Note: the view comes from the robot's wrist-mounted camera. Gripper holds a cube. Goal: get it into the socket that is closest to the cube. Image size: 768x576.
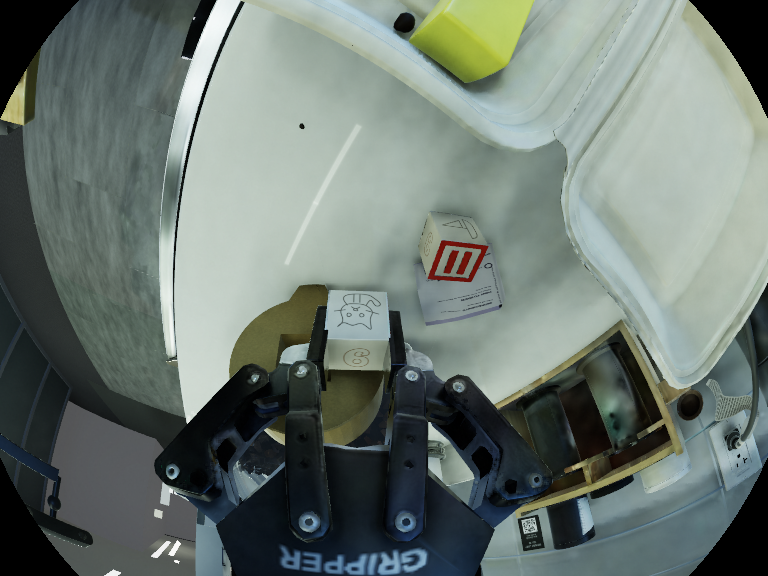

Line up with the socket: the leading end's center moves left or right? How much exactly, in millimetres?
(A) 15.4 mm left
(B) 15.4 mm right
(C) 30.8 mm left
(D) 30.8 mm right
C
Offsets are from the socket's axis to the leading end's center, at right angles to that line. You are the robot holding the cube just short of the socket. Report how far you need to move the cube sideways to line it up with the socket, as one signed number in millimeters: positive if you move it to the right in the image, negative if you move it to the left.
-30.8 mm
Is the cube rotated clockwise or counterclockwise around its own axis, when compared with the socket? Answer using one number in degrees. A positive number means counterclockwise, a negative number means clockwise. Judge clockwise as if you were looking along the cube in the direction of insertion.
-2
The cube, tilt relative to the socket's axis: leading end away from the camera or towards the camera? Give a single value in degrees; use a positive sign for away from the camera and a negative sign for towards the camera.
+2
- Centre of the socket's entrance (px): (303, 356)
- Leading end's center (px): (355, 346)
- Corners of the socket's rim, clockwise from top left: (280, 334), (332, 333), (330, 381), (273, 381)
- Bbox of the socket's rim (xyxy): [273, 333, 332, 381]
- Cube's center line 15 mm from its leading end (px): (356, 331)
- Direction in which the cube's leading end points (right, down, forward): [-0.10, 0.69, 0.72]
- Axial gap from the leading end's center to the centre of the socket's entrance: 12.4 mm
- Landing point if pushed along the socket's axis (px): (356, 358)
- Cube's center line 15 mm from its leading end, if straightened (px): (354, 330)
